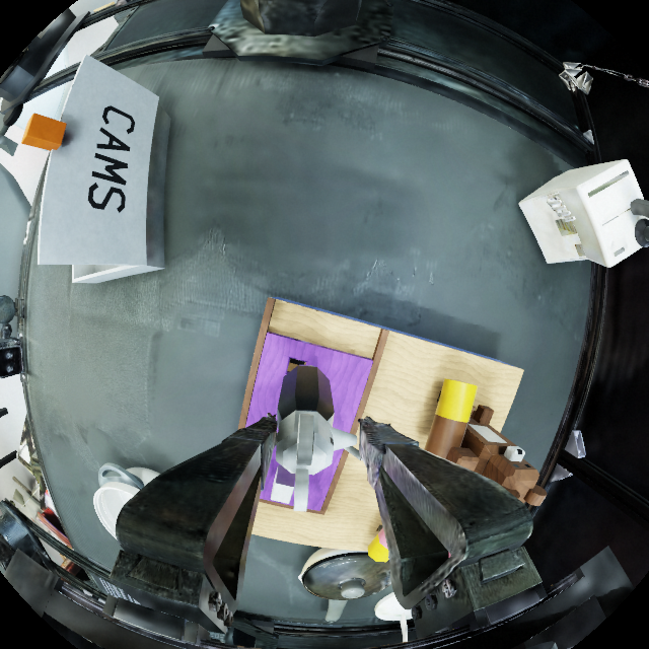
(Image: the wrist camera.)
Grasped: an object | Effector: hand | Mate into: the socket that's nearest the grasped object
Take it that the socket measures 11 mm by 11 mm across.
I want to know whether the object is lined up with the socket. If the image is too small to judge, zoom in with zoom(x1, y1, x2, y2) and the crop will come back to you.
zoom(260, 320, 370, 430)
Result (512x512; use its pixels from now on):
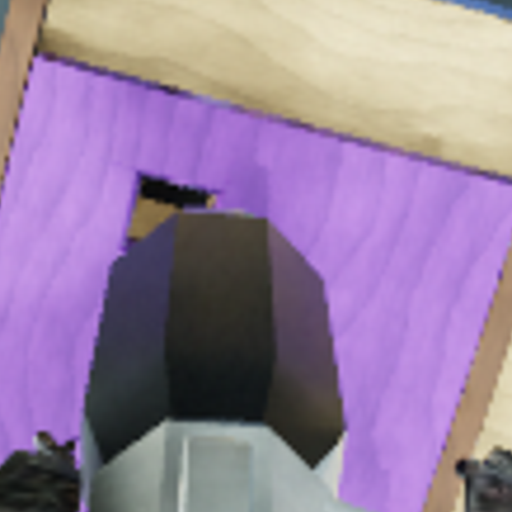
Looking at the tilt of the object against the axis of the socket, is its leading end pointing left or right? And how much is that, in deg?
Left, 1 deg
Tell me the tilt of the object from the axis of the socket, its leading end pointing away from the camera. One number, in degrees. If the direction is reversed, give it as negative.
-8
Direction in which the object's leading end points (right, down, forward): [-0.05, -0.25, 0.97]
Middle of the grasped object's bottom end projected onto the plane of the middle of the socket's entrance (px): [217, 225]
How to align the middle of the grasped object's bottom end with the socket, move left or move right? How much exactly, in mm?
Left, 7 mm
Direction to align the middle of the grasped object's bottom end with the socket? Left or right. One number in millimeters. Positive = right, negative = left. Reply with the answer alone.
-7
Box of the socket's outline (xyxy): [119, 173, 219, 271]
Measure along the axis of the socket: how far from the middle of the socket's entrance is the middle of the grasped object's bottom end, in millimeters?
Can't tell exactly at this size: roughly 0 to 14 mm. A closer look would settle it.
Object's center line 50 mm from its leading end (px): [211, 422]
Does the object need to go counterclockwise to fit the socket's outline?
No
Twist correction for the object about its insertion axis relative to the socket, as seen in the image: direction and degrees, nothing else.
clockwise 11°
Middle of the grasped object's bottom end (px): [216, 231]
